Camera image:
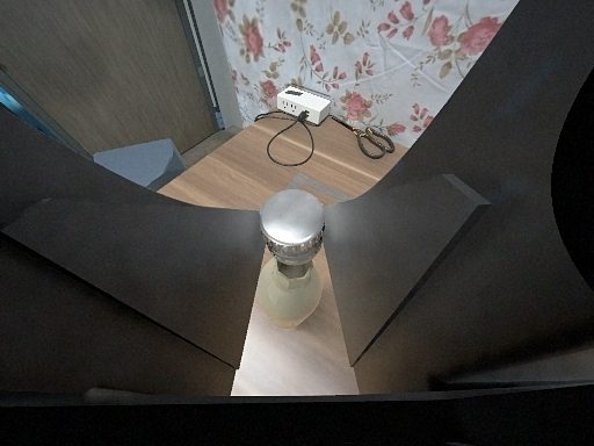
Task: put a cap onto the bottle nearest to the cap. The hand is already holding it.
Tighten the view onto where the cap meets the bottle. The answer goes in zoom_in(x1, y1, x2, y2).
zoom_in(230, 190, 360, 320)
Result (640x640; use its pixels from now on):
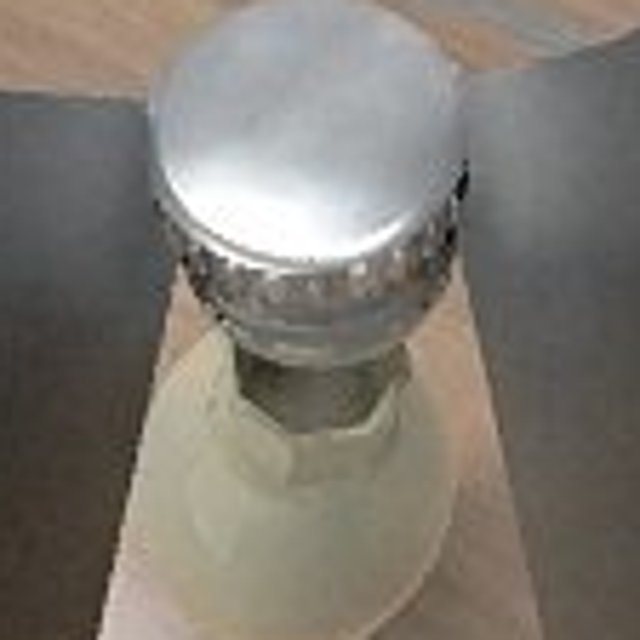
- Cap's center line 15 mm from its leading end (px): (313, 183)
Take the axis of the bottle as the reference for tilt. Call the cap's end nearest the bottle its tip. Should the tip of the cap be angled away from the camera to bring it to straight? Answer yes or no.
no
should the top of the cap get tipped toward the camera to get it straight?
no
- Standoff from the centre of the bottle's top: 23.0 mm
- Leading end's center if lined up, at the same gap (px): (325, 282)
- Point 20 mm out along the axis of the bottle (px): (324, 292)
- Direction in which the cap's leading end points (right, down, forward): [0.05, 0.50, 0.87]
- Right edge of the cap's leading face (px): (454, 253)
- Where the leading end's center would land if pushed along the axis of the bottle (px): (311, 312)
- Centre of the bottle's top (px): (315, 350)
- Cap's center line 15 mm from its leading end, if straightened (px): (329, 179)
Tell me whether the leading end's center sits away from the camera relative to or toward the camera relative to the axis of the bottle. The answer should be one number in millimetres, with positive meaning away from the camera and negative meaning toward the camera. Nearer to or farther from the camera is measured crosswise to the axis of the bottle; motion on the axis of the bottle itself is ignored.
5.5
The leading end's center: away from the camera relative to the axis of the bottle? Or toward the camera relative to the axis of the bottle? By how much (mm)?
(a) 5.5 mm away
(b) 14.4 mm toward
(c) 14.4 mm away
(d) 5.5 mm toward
a
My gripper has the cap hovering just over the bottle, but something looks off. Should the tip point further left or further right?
Further left.
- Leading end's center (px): (321, 241)
